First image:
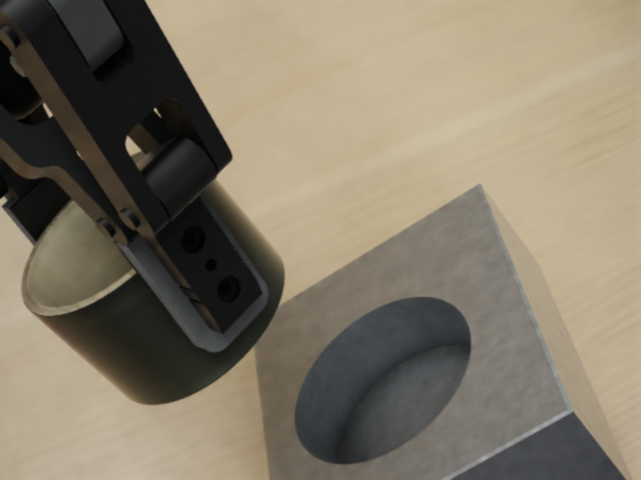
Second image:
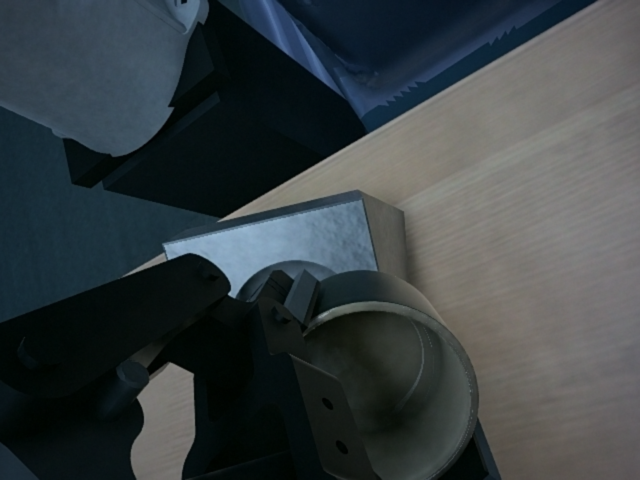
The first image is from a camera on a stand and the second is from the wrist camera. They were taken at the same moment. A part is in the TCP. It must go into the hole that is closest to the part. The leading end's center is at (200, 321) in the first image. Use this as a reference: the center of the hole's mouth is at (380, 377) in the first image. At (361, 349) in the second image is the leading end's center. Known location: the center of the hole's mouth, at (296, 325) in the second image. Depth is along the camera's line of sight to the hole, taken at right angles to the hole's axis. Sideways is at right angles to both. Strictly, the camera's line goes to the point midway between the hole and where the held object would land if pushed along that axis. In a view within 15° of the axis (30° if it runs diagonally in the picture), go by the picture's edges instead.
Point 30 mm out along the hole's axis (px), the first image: (321, 310)
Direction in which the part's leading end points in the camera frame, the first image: [0.55, 0.65, 0.53]
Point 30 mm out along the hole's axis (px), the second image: (292, 352)
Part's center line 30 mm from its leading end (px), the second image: (368, 390)
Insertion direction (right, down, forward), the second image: [0.01, -0.18, 0.98]
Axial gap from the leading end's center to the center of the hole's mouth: 49.7 mm
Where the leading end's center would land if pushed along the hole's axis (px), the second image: (353, 305)
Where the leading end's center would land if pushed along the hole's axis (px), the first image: (305, 429)
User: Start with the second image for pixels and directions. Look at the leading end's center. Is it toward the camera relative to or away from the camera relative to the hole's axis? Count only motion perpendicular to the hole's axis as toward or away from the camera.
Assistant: Toward
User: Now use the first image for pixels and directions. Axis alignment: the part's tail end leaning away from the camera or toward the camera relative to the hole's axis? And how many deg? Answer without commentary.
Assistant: 0°
